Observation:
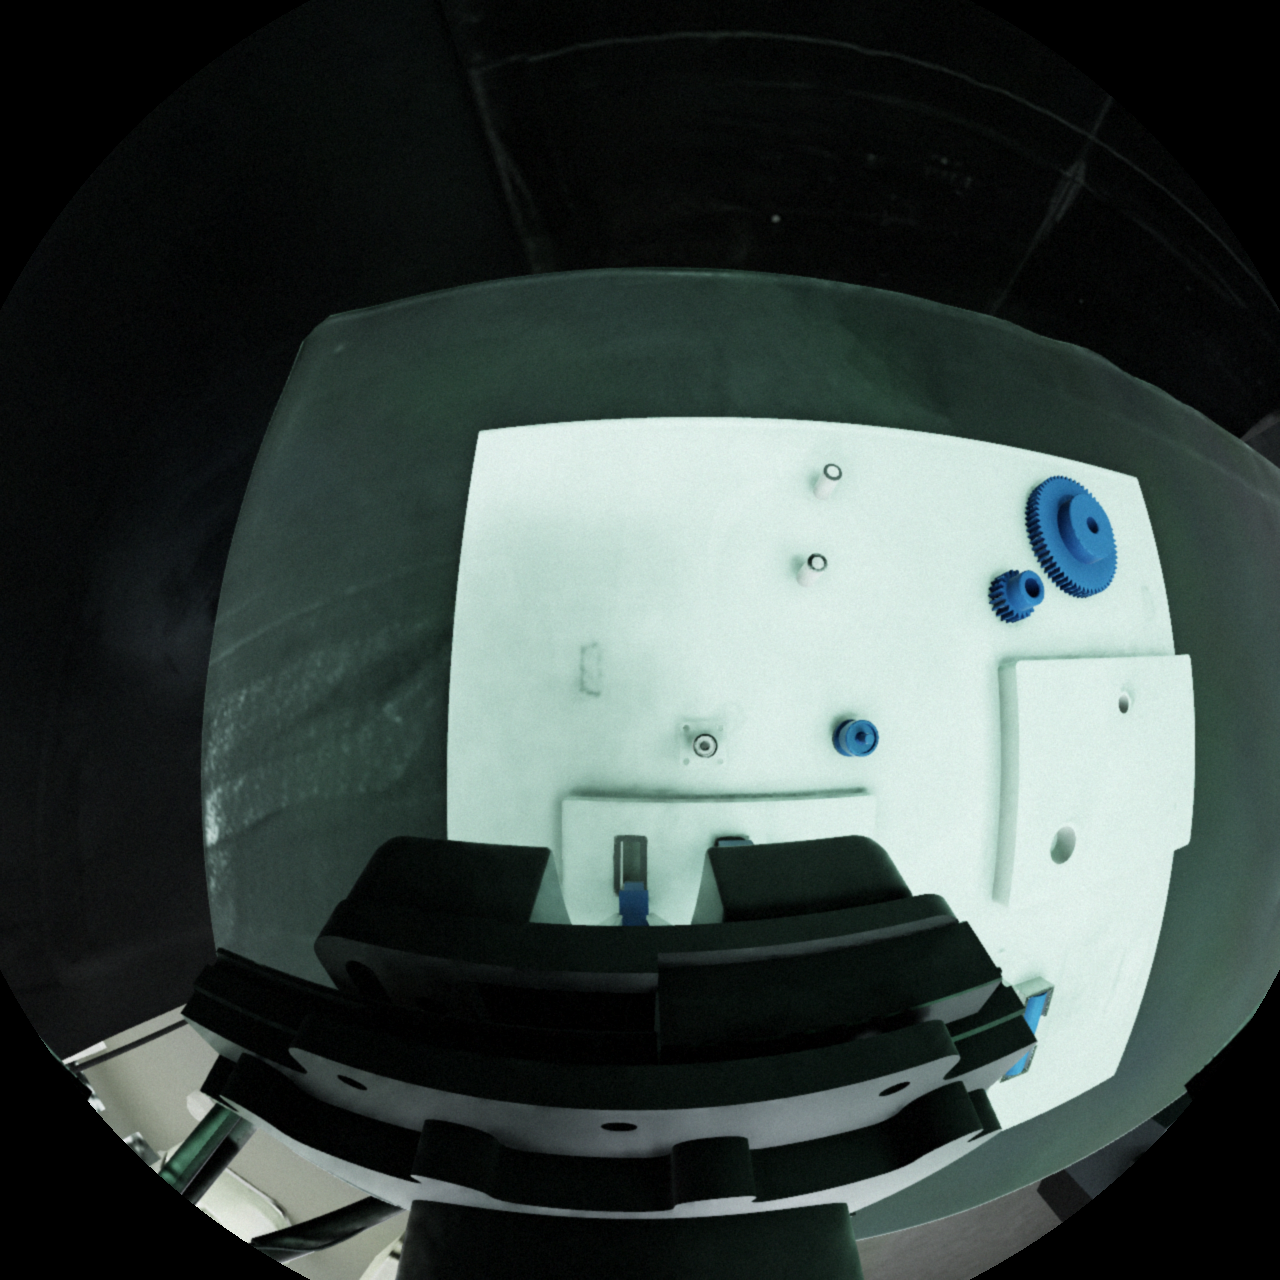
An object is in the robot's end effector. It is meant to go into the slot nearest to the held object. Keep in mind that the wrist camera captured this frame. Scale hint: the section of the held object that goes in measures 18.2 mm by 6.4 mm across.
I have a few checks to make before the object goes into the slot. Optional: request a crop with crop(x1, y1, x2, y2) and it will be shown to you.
crop(550, 820, 720, 990)
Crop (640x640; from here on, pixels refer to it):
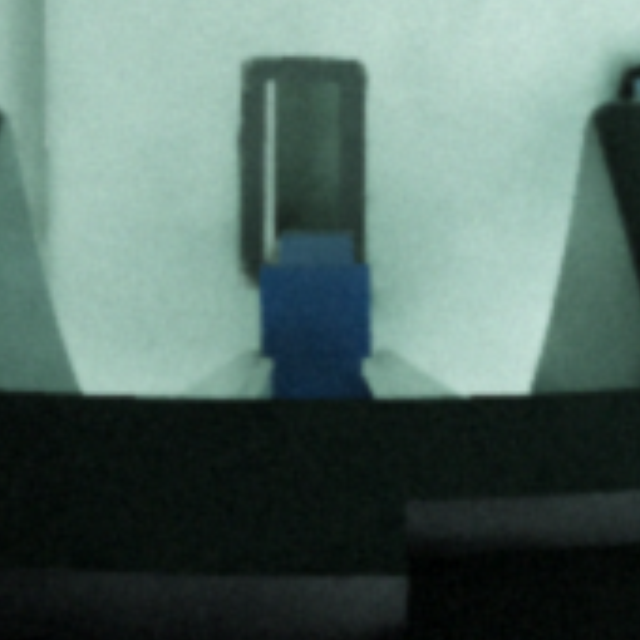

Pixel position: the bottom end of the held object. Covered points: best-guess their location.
(317, 314)

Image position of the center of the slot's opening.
(301, 176)

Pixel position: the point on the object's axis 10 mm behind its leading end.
(317, 366)

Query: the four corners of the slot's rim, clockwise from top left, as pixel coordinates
(264, 79), (341, 82), (339, 270), (263, 267)

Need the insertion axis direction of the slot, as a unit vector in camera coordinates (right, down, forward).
[0.07, 0.18, 0.98]

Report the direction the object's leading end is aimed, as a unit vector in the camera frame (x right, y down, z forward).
[-0.01, 0.04, 1.00]

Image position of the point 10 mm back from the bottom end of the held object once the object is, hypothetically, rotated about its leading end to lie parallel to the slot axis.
(307, 352)

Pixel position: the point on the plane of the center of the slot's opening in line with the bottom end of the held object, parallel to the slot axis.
(325, 286)

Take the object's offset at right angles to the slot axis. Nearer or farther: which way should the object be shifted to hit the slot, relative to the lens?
Nearer

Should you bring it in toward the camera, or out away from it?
In toward the camera

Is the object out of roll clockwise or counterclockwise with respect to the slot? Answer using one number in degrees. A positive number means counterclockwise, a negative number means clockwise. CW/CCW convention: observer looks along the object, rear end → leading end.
1.3

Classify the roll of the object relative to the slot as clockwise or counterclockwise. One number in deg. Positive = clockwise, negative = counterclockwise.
-1.3

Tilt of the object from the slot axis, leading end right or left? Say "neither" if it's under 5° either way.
left

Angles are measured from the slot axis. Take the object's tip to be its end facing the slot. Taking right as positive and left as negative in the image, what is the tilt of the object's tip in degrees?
-6.8°

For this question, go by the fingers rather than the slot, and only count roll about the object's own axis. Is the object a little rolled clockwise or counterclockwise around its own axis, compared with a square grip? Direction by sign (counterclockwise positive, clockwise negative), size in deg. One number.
0.8

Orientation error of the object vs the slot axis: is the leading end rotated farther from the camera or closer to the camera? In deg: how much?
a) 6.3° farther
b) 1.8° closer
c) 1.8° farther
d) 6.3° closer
d

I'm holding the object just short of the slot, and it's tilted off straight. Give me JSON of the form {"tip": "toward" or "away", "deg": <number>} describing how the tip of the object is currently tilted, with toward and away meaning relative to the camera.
{"tip": "toward", "deg": 6.3}

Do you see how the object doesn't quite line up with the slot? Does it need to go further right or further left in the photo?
It needs to go further left.

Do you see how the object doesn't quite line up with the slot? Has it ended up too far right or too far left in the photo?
It's ended up too far right.

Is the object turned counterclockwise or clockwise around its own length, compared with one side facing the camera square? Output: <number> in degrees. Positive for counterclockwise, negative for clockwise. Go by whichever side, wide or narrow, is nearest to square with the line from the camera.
1.1
